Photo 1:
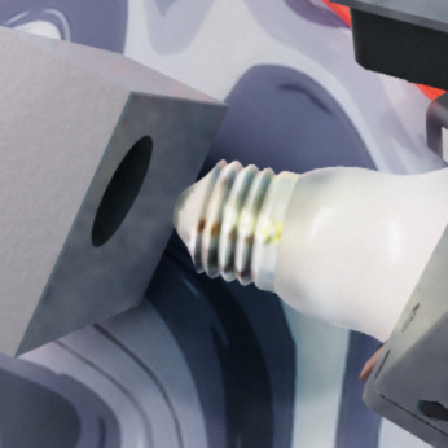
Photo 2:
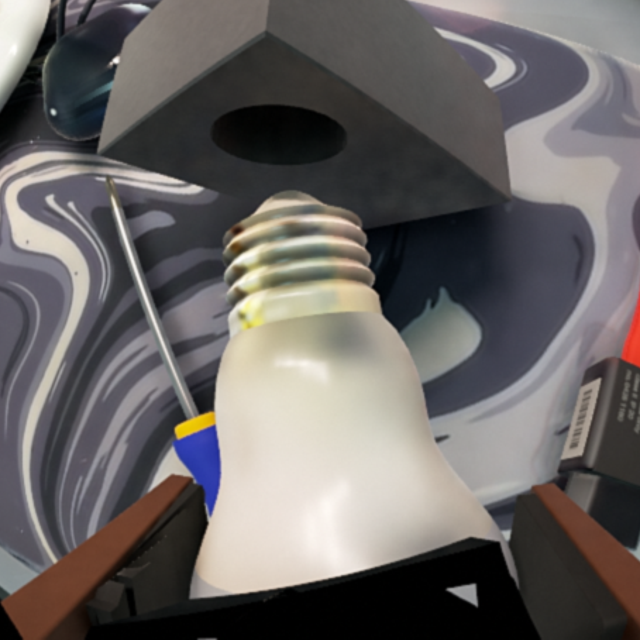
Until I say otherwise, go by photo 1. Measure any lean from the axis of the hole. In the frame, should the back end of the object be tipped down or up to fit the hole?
down
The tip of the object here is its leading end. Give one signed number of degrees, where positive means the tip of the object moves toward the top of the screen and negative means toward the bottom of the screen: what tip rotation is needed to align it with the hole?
13
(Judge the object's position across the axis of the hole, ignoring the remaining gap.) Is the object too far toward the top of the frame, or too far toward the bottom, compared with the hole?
Too far toward the top
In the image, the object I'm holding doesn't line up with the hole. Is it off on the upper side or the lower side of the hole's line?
upper
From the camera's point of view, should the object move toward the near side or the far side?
Toward the near side.
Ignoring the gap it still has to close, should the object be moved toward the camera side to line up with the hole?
Yes
